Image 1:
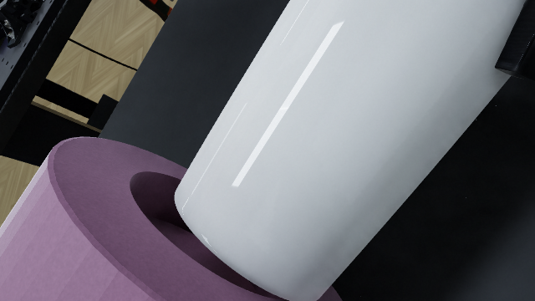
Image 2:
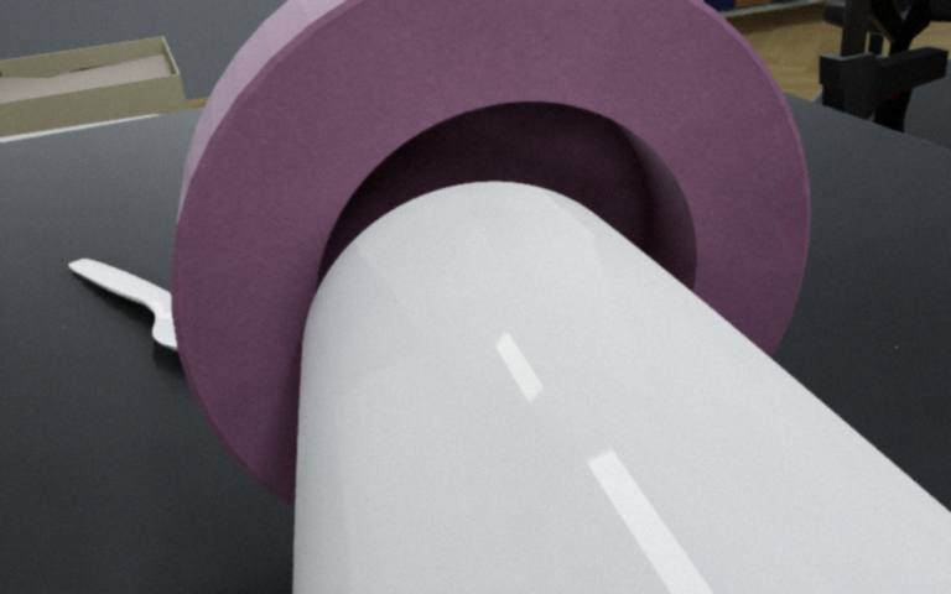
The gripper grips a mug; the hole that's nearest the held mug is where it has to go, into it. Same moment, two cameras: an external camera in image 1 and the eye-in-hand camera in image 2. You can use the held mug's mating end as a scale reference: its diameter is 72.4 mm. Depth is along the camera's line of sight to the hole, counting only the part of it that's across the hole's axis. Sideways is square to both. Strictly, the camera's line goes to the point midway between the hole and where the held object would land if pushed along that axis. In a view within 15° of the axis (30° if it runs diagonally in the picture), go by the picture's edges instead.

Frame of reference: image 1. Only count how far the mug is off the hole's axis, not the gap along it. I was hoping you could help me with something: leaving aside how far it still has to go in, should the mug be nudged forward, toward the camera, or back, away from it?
forward
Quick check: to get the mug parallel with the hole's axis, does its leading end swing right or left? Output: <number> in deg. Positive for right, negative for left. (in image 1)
1
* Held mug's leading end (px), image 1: (247, 240)
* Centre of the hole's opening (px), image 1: (220, 227)
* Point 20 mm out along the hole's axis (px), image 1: (249, 186)
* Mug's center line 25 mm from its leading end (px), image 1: (283, 189)
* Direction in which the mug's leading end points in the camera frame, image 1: [-0.58, 0.81, 0.04]
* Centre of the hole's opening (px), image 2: (514, 297)
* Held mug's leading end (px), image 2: (477, 343)
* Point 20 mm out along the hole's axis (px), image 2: (545, 346)
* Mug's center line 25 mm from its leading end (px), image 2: (510, 414)
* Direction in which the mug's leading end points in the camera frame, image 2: [-0.22, -0.45, 0.86]
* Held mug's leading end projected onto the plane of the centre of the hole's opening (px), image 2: (475, 339)
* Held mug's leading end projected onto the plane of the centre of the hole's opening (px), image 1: (244, 243)
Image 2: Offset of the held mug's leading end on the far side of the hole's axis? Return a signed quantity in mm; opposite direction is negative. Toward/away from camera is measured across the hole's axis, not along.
4
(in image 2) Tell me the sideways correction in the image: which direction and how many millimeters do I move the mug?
Right, 11 mm
